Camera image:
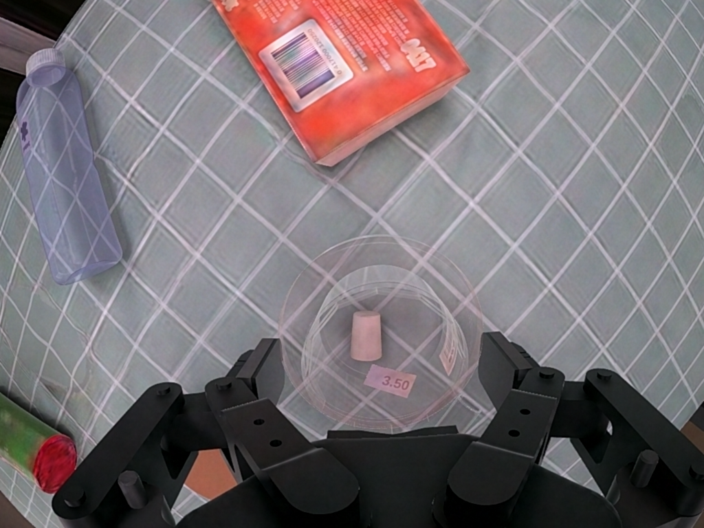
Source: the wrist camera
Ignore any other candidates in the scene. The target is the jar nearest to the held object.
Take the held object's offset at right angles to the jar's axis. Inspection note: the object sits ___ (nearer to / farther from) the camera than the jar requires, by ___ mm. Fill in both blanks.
Nearer to, 21.9 mm

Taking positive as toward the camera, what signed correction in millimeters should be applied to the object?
-21.9 mm
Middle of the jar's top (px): (385, 369)
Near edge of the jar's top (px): (377, 291)
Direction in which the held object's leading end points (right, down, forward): [0.04, -0.16, 0.99]
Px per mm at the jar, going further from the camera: 1.9
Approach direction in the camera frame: [0.04, -0.16, 0.99]
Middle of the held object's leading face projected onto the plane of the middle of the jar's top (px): (380, 326)
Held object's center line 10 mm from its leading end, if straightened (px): (381, 343)
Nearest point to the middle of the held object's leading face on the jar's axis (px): (386, 380)
